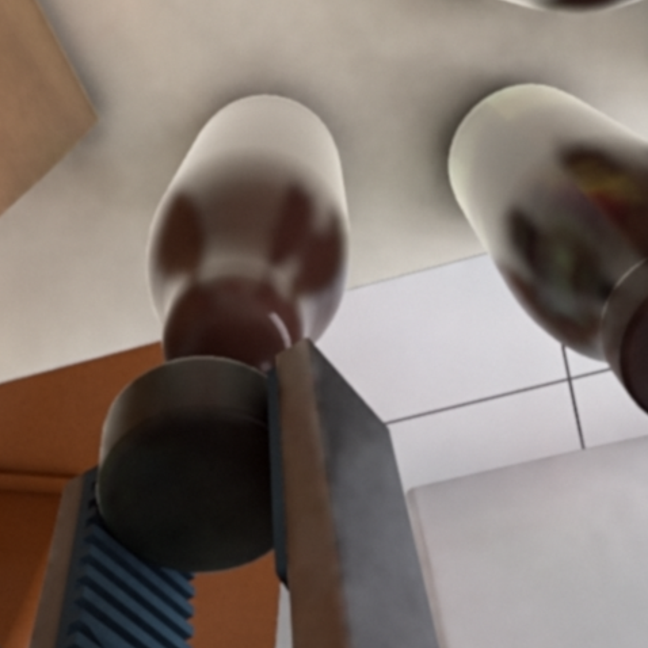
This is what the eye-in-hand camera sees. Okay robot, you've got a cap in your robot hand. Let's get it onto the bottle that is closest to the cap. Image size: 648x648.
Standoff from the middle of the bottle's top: 25.0 mm
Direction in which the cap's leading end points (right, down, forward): [-0.07, -0.52, 0.85]
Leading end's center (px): (201, 438)
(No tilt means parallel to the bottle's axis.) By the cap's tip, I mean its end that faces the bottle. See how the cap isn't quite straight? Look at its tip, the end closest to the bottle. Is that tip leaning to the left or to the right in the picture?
Left
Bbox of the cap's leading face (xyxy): [102, 354, 299, 514]
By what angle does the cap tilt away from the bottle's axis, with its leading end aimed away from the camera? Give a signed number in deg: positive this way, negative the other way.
-8.0
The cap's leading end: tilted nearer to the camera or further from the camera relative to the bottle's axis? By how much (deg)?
Nearer, 8.0°
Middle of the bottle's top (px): (229, 359)
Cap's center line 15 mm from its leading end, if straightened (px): (191, 484)
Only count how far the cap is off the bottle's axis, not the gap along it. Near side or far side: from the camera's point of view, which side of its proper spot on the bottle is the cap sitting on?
Far side
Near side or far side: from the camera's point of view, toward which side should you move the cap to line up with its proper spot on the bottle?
Near side
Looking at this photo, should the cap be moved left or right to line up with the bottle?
It should be moved right.
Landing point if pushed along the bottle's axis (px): (215, 377)
